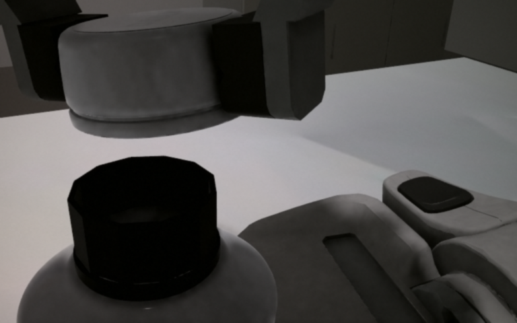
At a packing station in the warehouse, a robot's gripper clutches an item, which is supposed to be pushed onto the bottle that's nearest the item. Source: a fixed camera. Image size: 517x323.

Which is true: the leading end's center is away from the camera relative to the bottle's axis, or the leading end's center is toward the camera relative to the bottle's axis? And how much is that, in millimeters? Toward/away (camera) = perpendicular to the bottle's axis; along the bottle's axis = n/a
toward, 2 mm
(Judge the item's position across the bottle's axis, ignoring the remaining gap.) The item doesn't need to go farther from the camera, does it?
Yes, it does.
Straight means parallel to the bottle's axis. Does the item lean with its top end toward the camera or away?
away
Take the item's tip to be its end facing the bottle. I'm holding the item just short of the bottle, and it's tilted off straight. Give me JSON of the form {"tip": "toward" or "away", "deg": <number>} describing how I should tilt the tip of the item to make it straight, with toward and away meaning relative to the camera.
{"tip": "away", "deg": 5}
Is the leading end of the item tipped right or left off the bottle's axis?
right
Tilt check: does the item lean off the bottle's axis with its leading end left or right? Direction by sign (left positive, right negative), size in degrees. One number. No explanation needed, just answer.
-6
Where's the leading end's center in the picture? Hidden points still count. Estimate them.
(167, 107)
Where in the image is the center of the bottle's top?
(144, 186)
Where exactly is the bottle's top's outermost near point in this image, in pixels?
(145, 226)
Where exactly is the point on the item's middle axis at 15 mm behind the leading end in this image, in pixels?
(156, 37)
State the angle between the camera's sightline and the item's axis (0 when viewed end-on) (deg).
74°
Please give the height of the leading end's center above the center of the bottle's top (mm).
20 mm
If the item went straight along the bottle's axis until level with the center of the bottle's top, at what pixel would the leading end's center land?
(171, 188)
